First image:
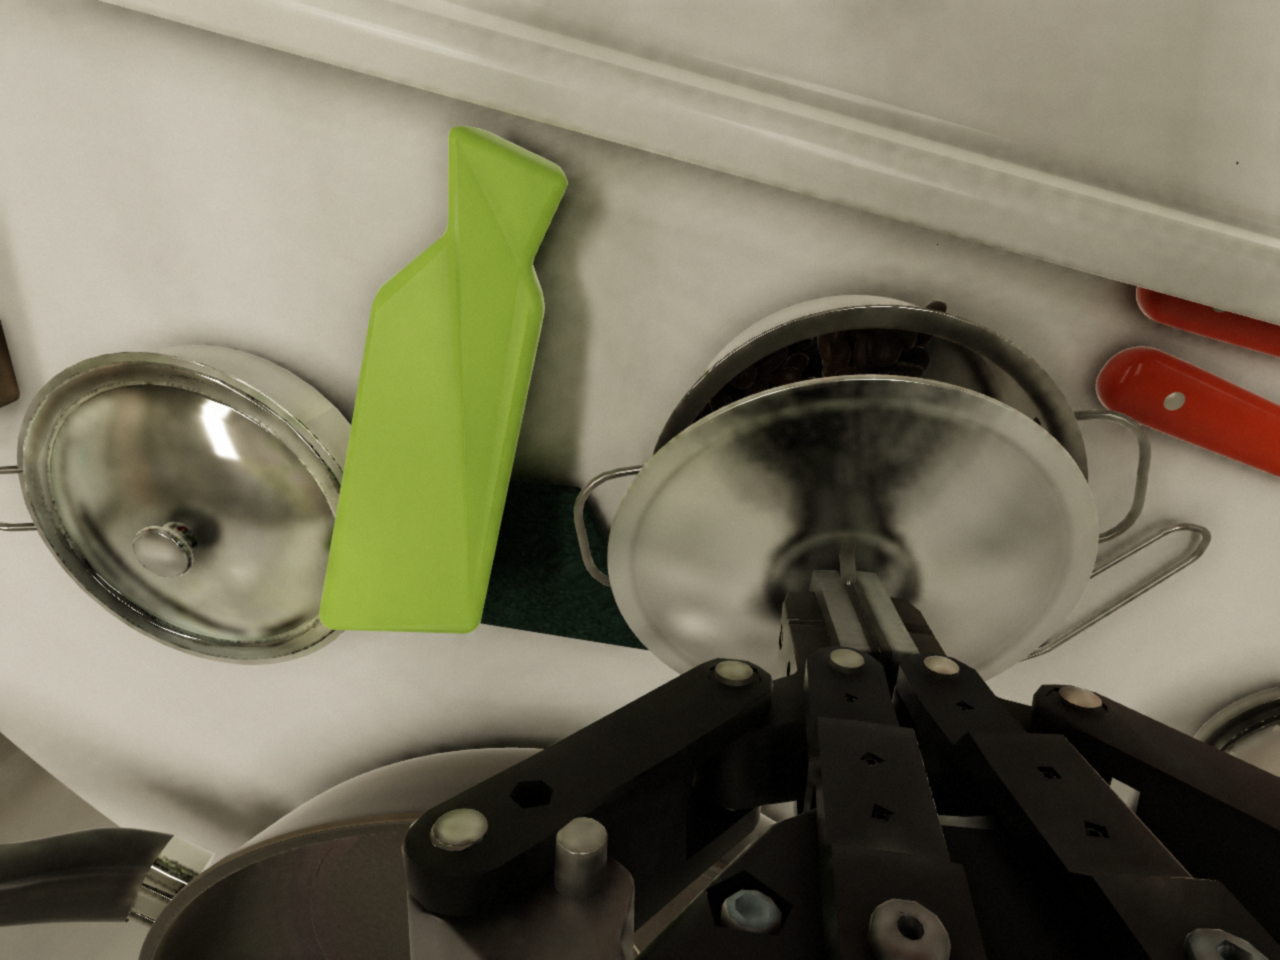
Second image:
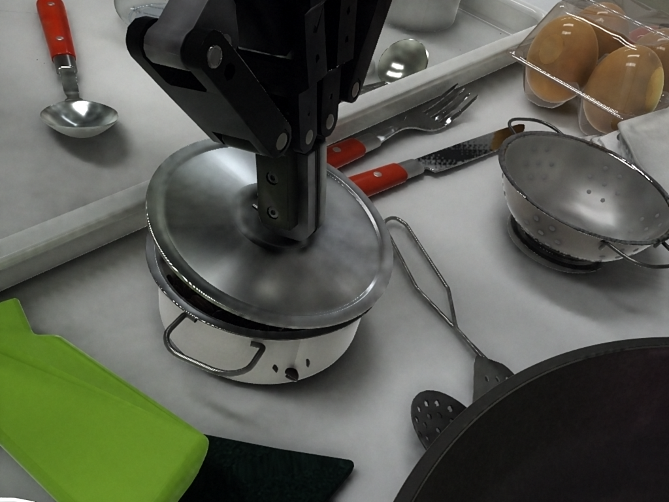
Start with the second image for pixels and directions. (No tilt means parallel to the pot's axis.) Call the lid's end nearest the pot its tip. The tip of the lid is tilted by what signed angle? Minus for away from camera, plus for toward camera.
-4.6°

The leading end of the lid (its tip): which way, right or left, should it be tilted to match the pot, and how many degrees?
Right, 10.6°

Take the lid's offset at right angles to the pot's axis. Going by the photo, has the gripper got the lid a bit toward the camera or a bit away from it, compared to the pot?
A bit toward the camera, 6.9 mm.

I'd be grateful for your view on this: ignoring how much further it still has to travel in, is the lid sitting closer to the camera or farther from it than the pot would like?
closer

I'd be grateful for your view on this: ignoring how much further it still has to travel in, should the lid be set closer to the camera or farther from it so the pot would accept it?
farther
